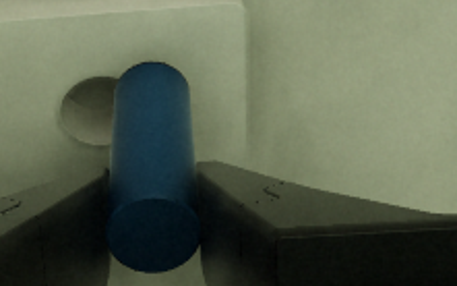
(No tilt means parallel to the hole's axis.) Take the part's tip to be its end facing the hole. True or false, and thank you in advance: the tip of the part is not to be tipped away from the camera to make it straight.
True

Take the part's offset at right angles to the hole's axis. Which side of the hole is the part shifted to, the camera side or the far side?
The camera side, 3.9 mm.

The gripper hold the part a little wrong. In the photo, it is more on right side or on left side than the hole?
Right side

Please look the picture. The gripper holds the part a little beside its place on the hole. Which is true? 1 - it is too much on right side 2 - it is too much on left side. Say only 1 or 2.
1

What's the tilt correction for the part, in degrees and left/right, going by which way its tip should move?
4° left
